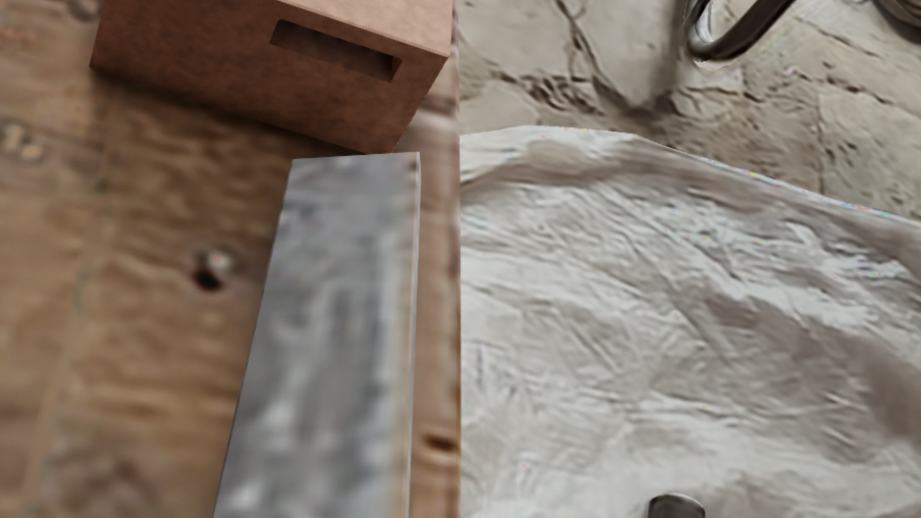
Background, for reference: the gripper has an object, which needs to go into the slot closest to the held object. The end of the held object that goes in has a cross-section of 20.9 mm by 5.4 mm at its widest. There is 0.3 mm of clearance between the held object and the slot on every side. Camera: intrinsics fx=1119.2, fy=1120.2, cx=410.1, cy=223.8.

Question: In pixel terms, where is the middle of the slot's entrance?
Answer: (336, 51)
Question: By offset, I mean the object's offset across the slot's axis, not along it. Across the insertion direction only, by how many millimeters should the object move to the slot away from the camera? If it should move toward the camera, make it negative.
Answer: -4.9 mm
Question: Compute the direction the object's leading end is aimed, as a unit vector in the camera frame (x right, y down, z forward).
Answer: [0.05, -0.66, 0.75]
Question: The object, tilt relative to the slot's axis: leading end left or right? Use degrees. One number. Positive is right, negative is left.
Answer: 1.1
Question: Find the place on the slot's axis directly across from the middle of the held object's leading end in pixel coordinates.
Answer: (323, 138)
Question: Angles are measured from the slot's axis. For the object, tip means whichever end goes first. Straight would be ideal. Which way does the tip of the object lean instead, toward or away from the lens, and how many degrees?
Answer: Away from the lens, 10.4°
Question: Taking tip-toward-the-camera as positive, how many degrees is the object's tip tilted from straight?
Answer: -10.4 degrees
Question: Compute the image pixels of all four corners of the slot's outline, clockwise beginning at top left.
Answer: (279, 18), (403, 59), (390, 83), (268, 43)
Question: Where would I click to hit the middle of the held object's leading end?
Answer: (359, 164)
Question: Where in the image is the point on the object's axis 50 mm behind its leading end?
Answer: (325, 412)
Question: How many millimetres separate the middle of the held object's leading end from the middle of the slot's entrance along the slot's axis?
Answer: 19.5 mm
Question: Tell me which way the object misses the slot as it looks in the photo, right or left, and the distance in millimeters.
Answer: Right, 6.1 millimeters
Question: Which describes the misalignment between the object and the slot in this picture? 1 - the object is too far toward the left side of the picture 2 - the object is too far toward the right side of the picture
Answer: 2
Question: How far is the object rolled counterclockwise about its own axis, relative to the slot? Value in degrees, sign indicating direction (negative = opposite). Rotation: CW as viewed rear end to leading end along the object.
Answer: 25.5
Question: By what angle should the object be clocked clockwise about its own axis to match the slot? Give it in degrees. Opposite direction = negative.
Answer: 25.5
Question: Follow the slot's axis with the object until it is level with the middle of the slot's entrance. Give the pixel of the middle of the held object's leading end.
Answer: (369, 77)
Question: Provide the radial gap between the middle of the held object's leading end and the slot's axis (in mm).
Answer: 7.9 mm
